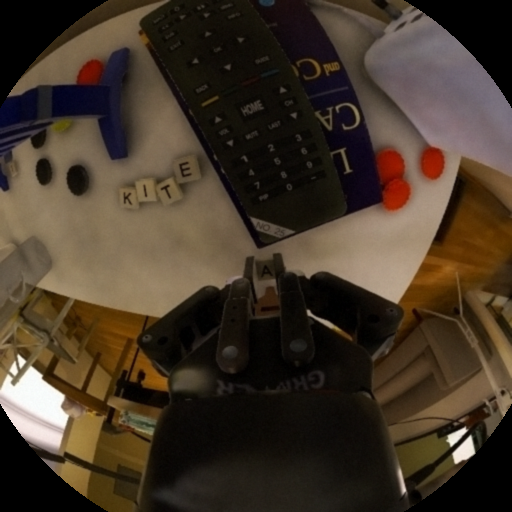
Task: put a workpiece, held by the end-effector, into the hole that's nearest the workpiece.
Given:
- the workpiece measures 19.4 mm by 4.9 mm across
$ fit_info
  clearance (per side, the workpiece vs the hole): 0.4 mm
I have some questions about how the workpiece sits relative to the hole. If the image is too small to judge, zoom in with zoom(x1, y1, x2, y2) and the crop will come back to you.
zoom(220, 230, 320, 330)
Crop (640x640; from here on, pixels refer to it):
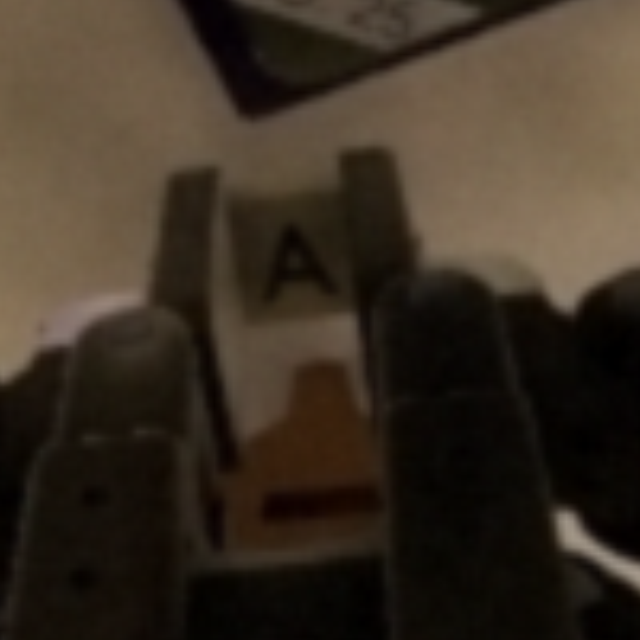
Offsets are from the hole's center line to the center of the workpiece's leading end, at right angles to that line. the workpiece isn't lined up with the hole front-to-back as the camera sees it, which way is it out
back, away from the camera
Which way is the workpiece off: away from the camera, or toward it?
away
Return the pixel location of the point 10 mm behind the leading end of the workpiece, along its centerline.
(293, 249)
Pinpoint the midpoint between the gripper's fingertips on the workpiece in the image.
(290, 225)
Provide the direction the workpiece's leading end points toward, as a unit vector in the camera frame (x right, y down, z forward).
[0.15, 0.88, 0.45]
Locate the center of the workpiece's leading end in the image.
(303, 313)
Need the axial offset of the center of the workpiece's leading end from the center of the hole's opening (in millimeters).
33.7
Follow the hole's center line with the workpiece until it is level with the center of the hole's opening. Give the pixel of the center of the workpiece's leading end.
(325, 480)
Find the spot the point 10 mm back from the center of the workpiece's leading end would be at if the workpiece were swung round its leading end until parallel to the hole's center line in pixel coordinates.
(295, 255)
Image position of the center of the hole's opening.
(328, 502)
